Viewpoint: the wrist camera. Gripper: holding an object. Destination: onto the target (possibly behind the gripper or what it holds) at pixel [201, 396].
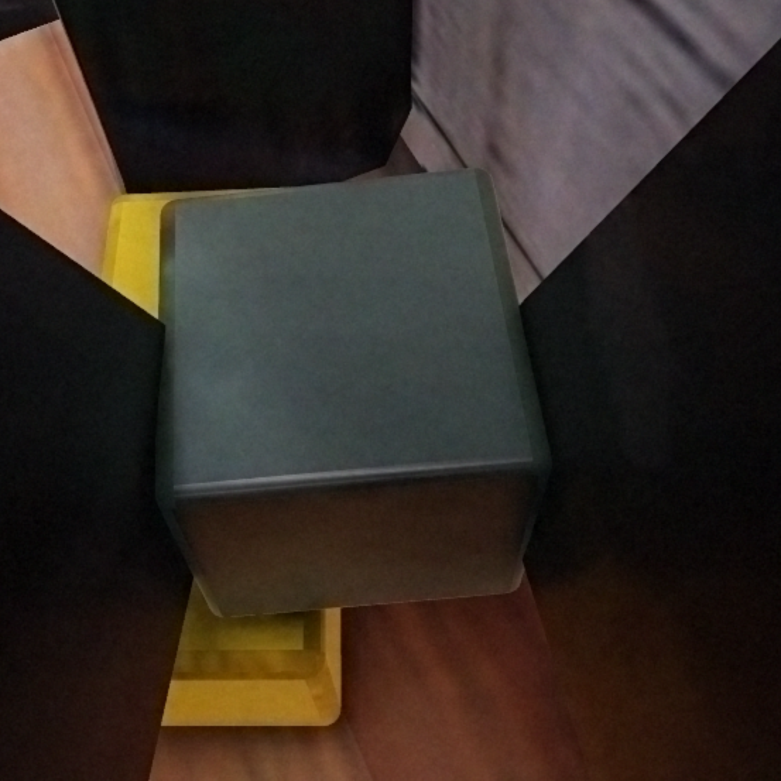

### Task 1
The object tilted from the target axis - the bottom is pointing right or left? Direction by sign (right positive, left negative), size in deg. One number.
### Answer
-1
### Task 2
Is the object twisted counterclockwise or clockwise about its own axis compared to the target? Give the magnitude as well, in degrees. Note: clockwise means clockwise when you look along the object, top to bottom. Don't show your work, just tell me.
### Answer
counterclockwise, 5°
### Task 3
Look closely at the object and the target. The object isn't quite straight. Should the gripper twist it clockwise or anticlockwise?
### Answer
clockwise
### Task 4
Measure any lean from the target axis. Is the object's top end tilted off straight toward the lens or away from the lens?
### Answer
Away from the lens, 2 degrees.
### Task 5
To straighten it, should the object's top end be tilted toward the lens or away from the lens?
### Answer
Toward the lens, 2 degrees.
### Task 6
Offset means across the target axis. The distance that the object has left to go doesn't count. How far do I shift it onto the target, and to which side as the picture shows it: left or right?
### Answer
13.7 mm to the left
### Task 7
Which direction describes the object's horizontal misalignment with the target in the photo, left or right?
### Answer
Right
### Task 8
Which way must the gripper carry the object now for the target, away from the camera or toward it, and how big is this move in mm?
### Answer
Away from the camera, 14.2 mm.
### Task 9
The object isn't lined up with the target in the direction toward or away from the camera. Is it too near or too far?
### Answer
Too near
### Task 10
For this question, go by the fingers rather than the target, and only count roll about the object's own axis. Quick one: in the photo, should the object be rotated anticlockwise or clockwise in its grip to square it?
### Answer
It should be rotated clockwise in its grip.
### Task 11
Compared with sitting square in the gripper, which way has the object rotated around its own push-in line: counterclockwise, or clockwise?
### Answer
It has rotated counterclockwise, by 2 degrees.
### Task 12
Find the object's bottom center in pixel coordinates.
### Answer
(352, 470)
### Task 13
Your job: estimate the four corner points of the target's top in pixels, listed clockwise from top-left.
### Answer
(110, 189), (325, 180), (321, 670), (43, 671)
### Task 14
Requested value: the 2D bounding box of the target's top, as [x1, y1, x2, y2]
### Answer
[43, 180, 325, 671]
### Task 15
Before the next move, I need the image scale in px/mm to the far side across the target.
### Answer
7.8
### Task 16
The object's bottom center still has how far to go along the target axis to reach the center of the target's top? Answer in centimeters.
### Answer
0.20 cm
